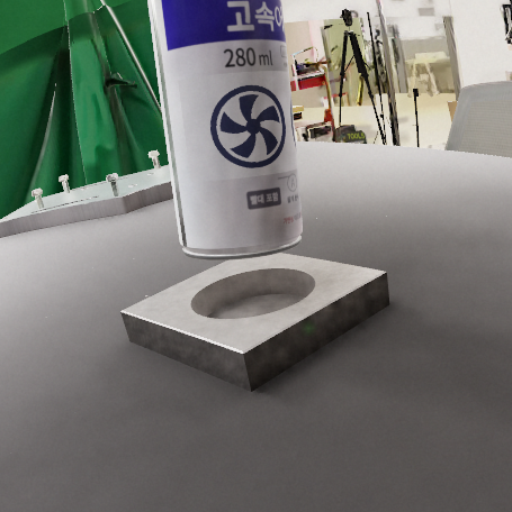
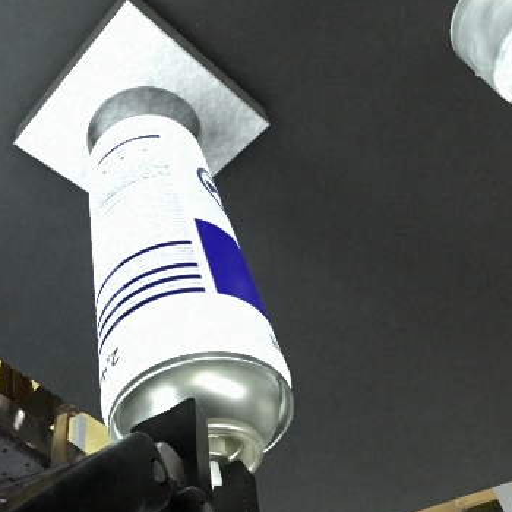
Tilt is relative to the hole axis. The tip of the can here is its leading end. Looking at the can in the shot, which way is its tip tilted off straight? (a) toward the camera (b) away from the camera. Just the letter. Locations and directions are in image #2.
b
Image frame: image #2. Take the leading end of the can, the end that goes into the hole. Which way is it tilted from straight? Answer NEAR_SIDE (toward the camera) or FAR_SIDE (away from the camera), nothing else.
FAR_SIDE
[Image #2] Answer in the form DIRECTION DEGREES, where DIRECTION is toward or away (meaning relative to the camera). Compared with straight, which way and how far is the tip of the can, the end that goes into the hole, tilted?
away 5
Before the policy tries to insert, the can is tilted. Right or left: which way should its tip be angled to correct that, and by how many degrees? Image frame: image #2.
Right, 5 degrees
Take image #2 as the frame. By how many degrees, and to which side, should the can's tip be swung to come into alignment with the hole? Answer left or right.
5 degrees, right
